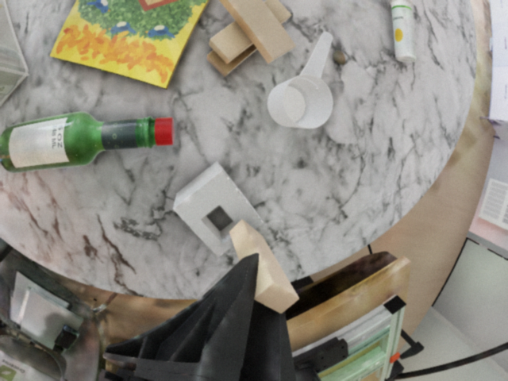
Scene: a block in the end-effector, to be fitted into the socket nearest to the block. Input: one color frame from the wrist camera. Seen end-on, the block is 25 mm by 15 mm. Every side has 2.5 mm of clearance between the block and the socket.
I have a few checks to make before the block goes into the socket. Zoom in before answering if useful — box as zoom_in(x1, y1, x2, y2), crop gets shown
zoom_in(160, 170, 330, 340)
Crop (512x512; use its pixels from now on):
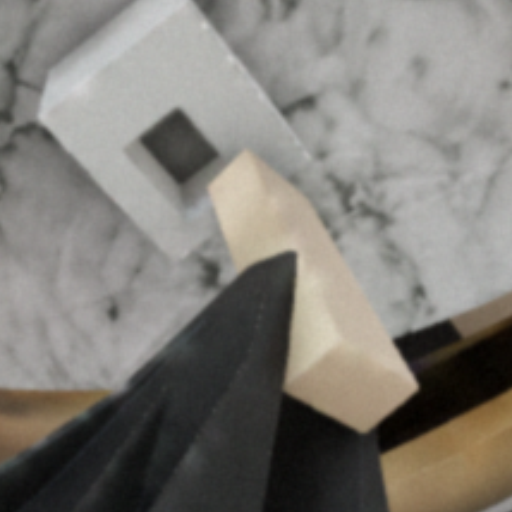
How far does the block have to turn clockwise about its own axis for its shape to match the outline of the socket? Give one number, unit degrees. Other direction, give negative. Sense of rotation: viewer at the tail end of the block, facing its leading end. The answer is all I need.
8.6
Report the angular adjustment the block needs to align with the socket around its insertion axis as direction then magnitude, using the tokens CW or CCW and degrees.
CW 8.6
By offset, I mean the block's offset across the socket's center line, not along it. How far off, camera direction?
8.6 mm too far from the camera.
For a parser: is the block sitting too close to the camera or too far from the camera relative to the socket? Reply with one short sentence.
It is too far from the camera.
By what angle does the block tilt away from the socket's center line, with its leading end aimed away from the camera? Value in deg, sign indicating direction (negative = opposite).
-4.2
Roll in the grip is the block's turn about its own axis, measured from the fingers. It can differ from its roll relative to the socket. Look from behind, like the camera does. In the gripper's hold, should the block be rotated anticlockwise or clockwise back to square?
It should be rotated clockwise by 6.6 degrees.
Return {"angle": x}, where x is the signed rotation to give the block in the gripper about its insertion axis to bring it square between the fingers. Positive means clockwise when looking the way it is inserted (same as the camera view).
{"angle": 6.6}
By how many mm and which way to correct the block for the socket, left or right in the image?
16.7 mm left
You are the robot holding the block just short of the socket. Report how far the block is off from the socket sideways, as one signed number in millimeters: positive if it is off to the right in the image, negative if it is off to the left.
+16.7 mm
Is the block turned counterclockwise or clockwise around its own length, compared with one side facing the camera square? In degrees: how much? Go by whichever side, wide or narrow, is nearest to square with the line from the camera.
counterclockwise, 22.4°
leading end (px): [258, 192]
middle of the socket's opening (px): [183, 166]
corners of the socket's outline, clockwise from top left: [120, 149], [178, 105], [243, 182], [188, 223]
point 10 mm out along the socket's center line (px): [187, 181]
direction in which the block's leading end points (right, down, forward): [-0.26, -0.33, 0.91]
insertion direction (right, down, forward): [-0.23, -0.27, 0.94]
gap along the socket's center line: 13.2 mm
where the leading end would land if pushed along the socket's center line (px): [249, 172]
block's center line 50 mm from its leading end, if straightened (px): [307, 297]
